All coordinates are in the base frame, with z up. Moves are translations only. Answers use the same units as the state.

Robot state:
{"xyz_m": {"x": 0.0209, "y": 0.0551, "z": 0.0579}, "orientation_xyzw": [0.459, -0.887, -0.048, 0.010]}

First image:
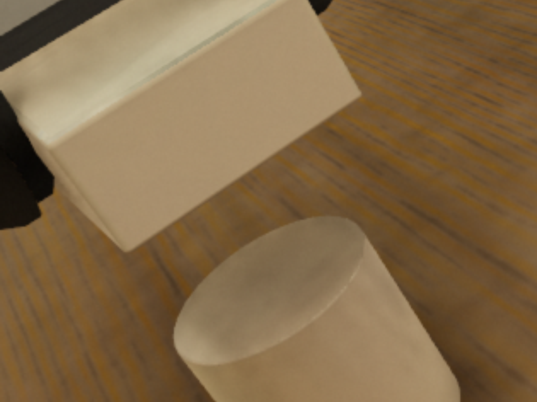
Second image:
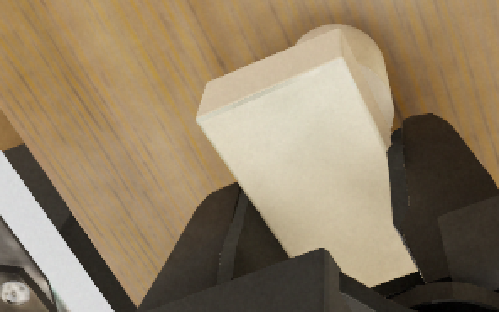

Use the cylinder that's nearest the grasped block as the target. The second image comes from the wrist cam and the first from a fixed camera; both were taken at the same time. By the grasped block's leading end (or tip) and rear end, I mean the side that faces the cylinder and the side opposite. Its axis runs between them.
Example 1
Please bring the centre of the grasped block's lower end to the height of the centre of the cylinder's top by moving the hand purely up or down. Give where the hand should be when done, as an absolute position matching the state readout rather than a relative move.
{"x": 0.0209, "y": 0.0551, "z": 0.0341}
